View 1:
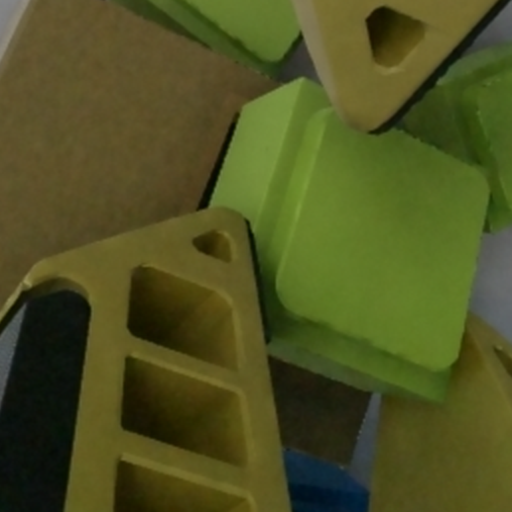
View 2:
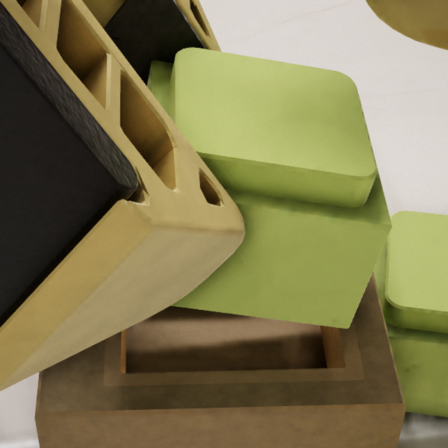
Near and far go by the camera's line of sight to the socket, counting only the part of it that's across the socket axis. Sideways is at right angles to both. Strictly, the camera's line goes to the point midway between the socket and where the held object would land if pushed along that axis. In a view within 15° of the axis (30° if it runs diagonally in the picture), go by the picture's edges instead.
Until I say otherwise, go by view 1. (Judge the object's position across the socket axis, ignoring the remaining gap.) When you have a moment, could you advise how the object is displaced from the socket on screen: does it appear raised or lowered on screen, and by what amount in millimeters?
Raised, 1.0 mm
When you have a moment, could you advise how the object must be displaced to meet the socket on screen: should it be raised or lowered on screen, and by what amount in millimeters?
Lowered, 1.0 mm
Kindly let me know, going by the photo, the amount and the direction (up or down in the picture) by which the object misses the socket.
Up, 1.0 mm
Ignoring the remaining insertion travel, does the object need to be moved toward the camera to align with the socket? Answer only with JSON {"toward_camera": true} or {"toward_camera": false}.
{"toward_camera": false}
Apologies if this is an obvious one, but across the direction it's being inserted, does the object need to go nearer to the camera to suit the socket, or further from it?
further
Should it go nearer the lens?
No
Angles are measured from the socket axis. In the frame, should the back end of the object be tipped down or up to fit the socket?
down
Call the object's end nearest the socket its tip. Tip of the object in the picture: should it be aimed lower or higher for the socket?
higher
